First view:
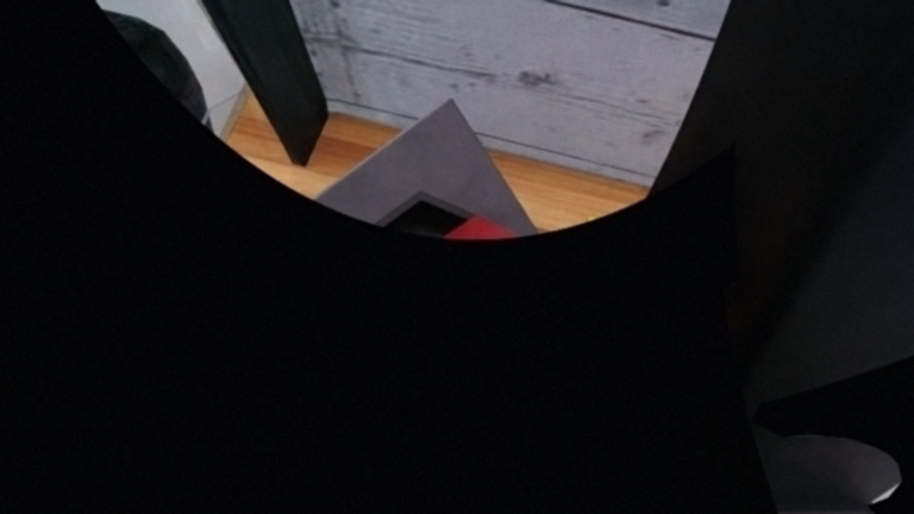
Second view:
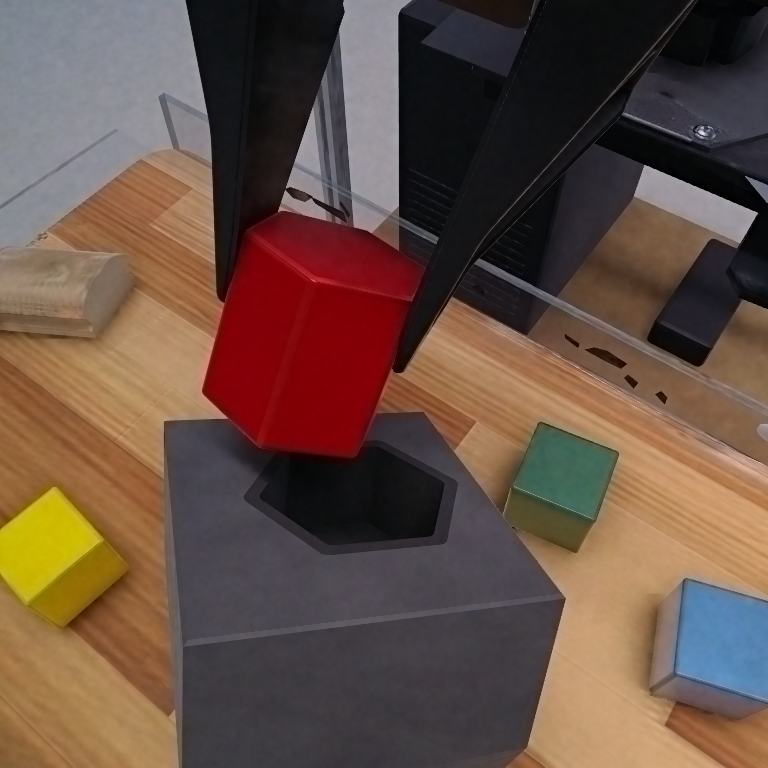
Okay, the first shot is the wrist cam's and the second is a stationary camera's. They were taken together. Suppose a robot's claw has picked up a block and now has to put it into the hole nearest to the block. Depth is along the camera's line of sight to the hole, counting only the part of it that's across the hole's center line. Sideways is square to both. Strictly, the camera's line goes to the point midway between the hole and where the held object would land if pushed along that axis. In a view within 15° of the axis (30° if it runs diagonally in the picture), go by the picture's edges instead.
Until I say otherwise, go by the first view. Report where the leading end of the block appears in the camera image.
[480, 271]
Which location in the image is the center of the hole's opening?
[427, 257]
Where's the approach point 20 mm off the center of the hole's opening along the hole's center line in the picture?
[432, 274]
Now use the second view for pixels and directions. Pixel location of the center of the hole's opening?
[356, 490]
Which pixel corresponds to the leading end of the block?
[292, 407]
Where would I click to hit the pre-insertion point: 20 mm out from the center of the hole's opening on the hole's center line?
[365, 414]
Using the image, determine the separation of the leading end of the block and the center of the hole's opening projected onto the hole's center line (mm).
16.6 mm
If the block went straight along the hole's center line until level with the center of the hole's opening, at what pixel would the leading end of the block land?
[287, 468]
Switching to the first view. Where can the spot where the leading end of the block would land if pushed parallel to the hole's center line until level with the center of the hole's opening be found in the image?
[472, 258]
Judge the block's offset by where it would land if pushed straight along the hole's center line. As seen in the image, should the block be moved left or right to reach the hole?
Left
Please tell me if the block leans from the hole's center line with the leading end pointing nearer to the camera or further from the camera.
further
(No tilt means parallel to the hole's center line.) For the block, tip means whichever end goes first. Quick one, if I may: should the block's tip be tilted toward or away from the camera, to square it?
Toward
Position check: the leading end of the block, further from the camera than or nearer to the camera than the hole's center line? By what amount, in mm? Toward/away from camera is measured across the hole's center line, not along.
further, 7.9 mm
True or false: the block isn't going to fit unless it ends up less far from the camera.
True
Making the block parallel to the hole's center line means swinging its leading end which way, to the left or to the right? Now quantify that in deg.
left, 12 degrees
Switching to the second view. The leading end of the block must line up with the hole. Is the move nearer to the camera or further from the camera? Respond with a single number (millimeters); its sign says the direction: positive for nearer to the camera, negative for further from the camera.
7.2
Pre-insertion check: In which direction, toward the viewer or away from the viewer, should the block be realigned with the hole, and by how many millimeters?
Toward the viewer, 7.2 mm
